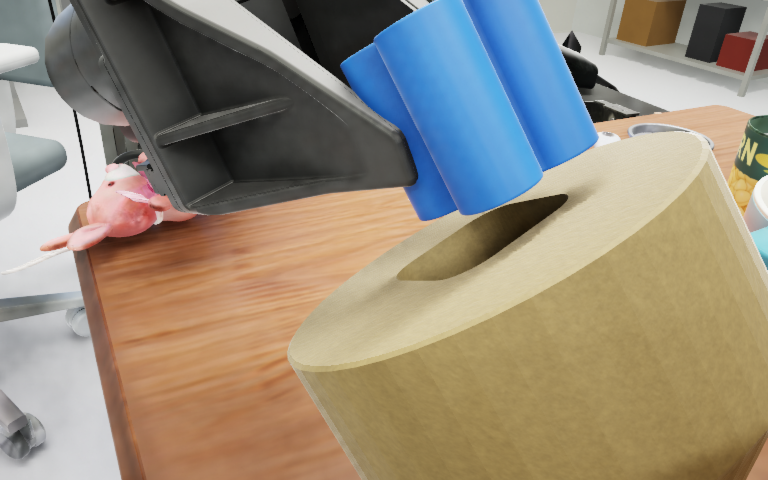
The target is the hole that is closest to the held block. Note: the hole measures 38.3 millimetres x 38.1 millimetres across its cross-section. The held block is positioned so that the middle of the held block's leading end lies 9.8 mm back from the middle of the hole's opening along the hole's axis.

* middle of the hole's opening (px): (477, 238)
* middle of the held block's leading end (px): (505, 180)
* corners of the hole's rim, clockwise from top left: (383, 280), (491, 207), (586, 188), (458, 280)
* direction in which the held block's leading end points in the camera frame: [0.46, 0.87, 0.19]
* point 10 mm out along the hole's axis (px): (457, 201)
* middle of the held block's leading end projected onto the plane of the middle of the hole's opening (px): (524, 217)
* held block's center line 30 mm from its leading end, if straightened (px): (442, 60)

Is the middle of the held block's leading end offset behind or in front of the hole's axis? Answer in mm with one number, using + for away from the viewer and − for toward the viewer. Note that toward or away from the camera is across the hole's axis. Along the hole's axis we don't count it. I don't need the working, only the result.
-3.4

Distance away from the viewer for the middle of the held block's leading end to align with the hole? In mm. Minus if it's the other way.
3.4

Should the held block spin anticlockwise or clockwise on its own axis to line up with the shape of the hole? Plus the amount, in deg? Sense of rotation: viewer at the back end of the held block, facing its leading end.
clockwise, 2 degrees

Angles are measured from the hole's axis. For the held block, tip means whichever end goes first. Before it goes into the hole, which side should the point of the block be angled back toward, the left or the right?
It should be angled back toward the right.

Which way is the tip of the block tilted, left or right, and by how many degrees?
Left, 2 degrees

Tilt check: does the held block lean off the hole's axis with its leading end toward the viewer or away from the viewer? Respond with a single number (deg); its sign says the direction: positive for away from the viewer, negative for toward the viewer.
2

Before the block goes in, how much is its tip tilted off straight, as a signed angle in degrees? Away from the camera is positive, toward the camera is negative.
+2°

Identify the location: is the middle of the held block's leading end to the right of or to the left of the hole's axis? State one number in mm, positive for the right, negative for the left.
11.8

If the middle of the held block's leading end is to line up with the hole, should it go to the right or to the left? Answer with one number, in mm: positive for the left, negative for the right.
11.8
